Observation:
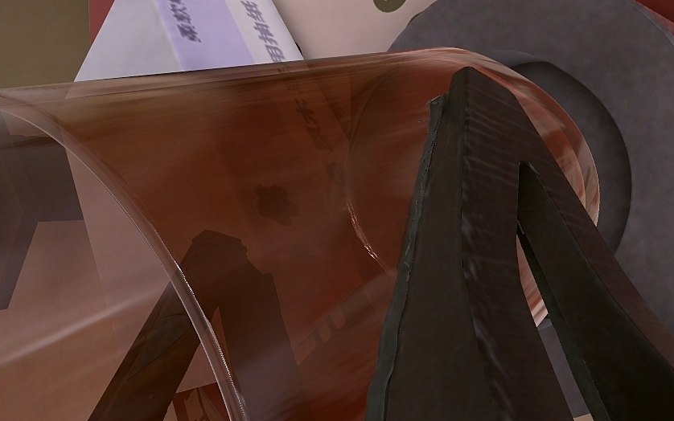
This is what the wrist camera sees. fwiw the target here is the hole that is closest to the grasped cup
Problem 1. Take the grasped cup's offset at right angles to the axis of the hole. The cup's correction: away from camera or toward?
Toward the camera.
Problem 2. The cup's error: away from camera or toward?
Away from the camera.
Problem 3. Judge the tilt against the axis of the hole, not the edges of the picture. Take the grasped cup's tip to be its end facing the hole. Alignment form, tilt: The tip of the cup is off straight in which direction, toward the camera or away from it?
The tip is off straight by 5° away from the camera.
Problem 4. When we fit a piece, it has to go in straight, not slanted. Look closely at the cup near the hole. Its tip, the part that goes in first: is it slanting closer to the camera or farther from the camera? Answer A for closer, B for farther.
B
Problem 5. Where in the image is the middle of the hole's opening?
(494, 188)
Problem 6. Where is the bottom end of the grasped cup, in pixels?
(460, 190)
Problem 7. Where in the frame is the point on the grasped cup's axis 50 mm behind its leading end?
(305, 271)
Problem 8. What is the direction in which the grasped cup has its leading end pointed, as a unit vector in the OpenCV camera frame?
[0.54, -0.19, 0.82]
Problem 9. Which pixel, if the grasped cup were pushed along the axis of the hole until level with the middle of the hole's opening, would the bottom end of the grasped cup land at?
(492, 189)
